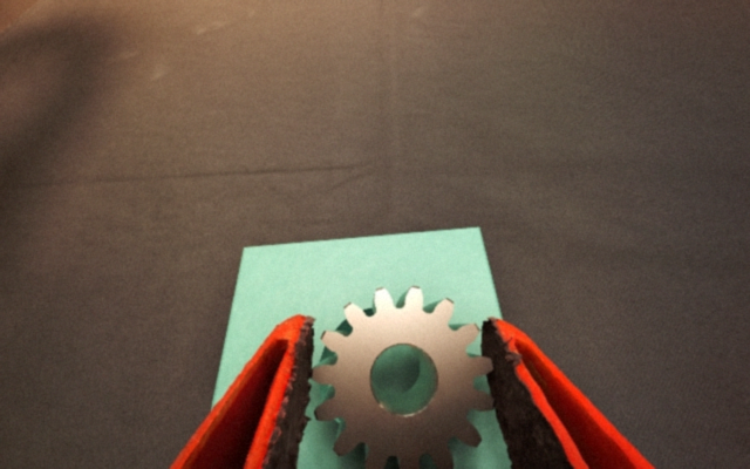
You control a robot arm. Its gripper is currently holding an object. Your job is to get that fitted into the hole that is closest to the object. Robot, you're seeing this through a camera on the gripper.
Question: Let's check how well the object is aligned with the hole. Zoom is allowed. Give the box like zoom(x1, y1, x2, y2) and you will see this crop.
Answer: zoom(290, 159, 600, 469)
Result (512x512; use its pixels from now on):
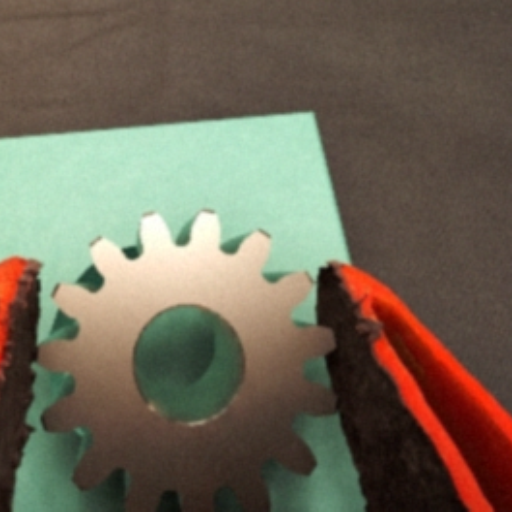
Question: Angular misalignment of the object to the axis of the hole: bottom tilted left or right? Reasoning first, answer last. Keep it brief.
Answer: Bottom at [173, 343]
20 mm back along its center line: [184, 357]
If it were straight, that would be at [166, 308]
The difference has a component of 16.5 px right
At about 6.7 px/mm, that's 16.5 / 6.7 = 2.5 mm
Its tail end leans asin(2.5 / 20) = 7° that way, so its bottom points left
So: Left
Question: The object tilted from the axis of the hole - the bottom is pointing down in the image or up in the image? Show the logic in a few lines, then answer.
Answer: Bottom at [173, 343]
20 mm back along its center line: [184, 357]
If it were straight, that would be at [166, 308]
The difference has a component of 46.9 px down in the image
At about 6.9 px/mm, that's 46.9 / 6.9 = 6.8 mm
Its tail end leans asin(6.8 / 20) = 20° that way, so its bottom points up in the image
So: Up
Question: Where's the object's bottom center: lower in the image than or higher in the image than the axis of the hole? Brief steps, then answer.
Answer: Bottom at [173, 343], hole at [151, 343]
Gap along the axis ≈ 14.2 mm
Pushed straight in, it lands at [177, 361]
Its miss has a component of 18.9 px down in the image
Scale that way ≈ 5.2 px/mm
Offset = 18.9 / 5.2 = 3.6 mm
So: Lower
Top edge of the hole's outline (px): [150, 243]
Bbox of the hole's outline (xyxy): [48, 243, 258, 464]
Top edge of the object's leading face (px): [173, 223]
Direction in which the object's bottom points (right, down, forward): [-0.03, 0.25, 0.97]
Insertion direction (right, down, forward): [0.10, 0.56, 0.82]
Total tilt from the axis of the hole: 21°
